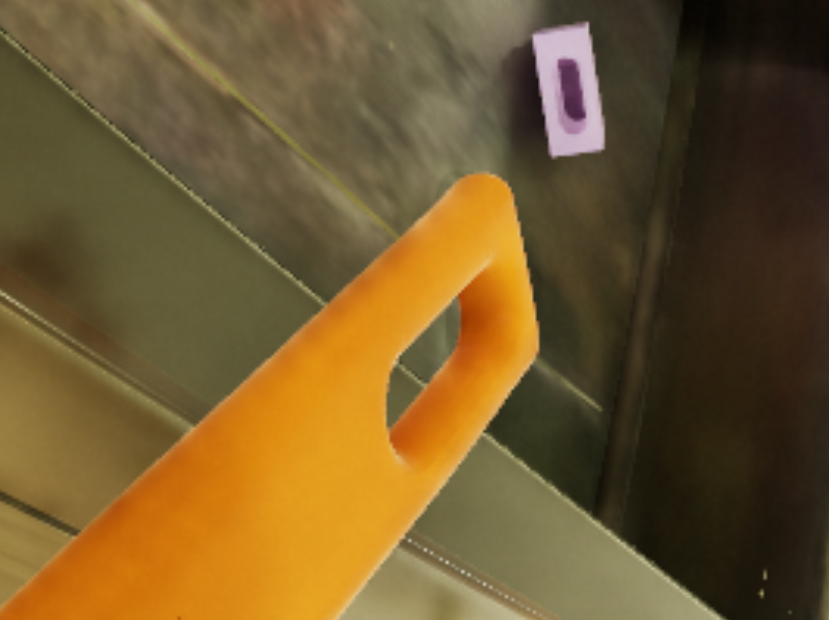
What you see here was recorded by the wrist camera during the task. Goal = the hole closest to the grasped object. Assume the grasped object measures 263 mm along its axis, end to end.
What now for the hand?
Tilt the grasped object's tail end 14° right and 11° up in the image, pivoting on its leading end. Move the grasped object 0.10 cm left and 0.12 cm down in the image. Then slide it straight in.

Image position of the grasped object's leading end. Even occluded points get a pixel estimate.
(504, 264)

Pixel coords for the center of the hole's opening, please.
(569, 96)

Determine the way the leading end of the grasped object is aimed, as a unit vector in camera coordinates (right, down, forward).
[0.36, -0.38, 0.85]

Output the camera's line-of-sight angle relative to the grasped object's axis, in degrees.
31

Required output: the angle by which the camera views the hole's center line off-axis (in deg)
5

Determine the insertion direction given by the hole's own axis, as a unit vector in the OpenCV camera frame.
[0.13, -0.20, 0.97]

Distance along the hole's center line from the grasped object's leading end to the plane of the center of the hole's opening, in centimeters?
Hard to tell from nearly end-on: probably 19.60 to 23.10 cm. A look from the side would help.

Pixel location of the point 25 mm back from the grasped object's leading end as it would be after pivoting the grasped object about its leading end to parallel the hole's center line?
(478, 330)

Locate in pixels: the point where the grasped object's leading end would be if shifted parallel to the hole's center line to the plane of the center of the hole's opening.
(572, 92)
